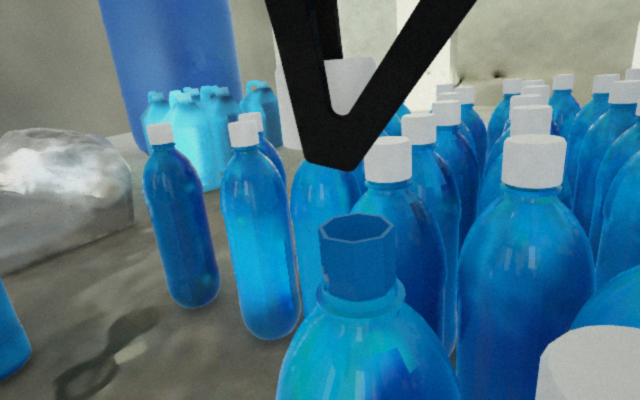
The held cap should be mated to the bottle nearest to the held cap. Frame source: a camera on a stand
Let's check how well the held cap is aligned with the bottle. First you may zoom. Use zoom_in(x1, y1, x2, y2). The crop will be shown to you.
zoom_in(190, 40, 450, 300)
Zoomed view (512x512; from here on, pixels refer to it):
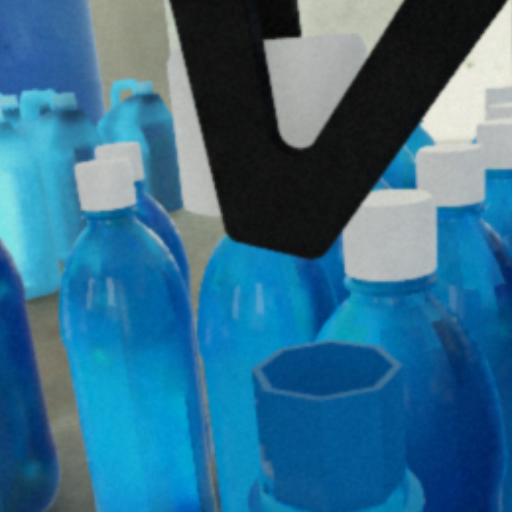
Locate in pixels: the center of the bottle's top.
[325, 367]
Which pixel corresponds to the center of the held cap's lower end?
[276, 196]
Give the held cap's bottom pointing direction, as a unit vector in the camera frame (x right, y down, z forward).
[0.08, 0.94, 0.33]
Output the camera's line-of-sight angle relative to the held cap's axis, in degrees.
79°
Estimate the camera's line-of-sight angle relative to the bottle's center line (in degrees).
66°
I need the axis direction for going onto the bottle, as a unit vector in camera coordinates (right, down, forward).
[0.09, 0.94, 0.33]
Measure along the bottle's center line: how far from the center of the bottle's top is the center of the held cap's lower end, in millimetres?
28.6 mm
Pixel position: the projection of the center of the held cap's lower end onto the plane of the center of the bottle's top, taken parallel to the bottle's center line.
[290, 356]
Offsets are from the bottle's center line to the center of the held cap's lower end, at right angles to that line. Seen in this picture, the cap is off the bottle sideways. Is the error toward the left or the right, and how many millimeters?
Toward the left, 6.0 mm
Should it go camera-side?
Yes.
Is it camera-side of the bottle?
No.
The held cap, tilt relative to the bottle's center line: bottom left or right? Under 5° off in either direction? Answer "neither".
neither
